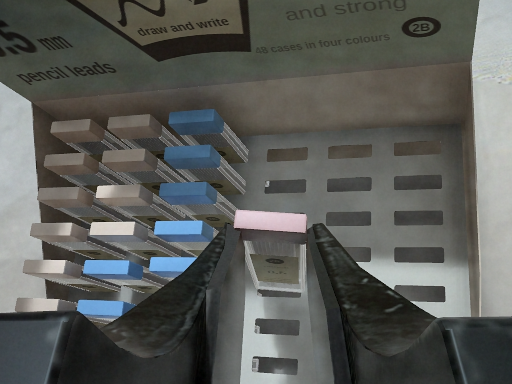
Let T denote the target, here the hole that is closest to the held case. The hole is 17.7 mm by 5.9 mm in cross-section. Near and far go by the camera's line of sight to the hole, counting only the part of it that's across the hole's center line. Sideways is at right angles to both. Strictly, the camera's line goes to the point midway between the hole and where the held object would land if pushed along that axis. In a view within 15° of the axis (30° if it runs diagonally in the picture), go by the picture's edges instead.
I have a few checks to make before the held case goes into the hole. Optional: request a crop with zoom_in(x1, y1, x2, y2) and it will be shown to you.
zoom_in(150, 160, 360, 370)
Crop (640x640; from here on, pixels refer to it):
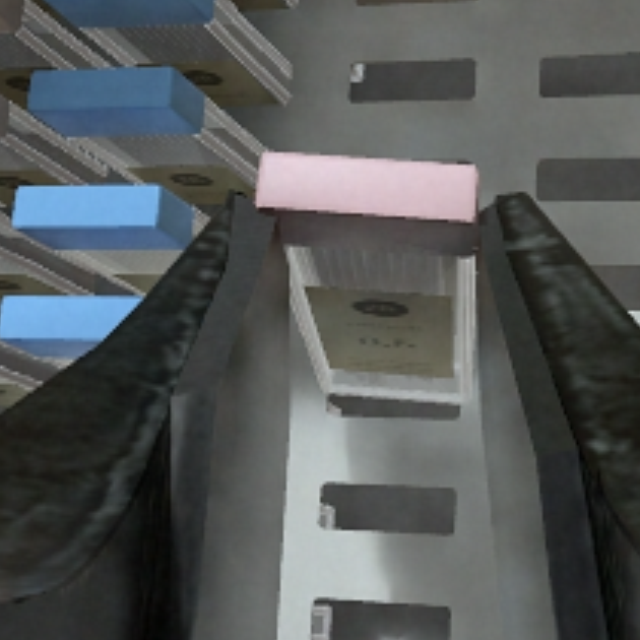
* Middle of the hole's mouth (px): [393, 395]
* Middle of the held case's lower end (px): [397, 378]
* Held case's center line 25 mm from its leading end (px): [389, 328]
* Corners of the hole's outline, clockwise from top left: [328, 370], [462, 373], [460, 421], [325, 416]
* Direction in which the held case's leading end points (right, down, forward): [0.07, 0.37, 0.93]
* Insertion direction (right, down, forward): [0.30, 0.31, 0.90]
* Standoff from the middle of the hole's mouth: 9.4 mm
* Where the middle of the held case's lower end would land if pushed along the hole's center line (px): [416, 390]
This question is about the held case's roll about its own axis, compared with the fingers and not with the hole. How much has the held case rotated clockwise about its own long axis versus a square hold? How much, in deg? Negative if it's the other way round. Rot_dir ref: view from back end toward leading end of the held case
+6
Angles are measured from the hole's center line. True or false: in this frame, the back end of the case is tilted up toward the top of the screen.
True
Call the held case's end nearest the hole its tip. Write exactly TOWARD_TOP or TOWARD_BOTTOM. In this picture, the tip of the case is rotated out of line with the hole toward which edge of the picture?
TOWARD_BOTTOM
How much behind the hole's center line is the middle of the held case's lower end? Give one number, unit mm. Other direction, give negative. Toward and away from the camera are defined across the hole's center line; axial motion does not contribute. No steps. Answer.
-2.3
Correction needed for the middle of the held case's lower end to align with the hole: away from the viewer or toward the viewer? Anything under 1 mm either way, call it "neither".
Away
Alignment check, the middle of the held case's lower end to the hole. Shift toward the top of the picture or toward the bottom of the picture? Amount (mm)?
2.0 mm down
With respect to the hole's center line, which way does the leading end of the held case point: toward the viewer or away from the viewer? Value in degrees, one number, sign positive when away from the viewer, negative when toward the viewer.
+10
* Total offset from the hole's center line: 3.1 mm
